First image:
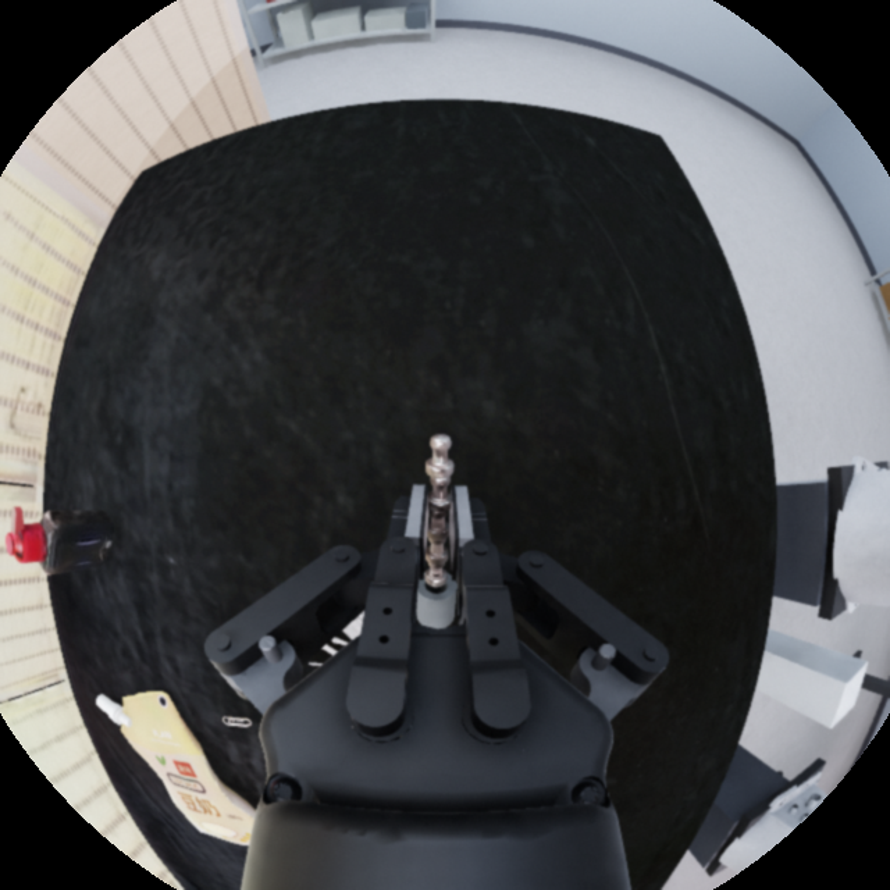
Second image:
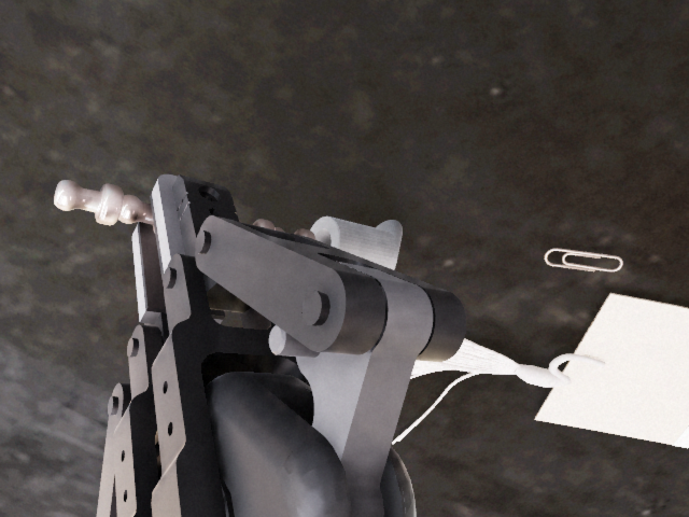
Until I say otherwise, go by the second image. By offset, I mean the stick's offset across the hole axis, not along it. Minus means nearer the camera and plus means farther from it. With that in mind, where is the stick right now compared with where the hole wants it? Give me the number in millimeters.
-1 mm
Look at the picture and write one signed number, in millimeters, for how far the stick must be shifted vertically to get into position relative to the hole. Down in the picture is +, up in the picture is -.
-1 mm
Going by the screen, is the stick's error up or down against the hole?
The error is down on the screen.
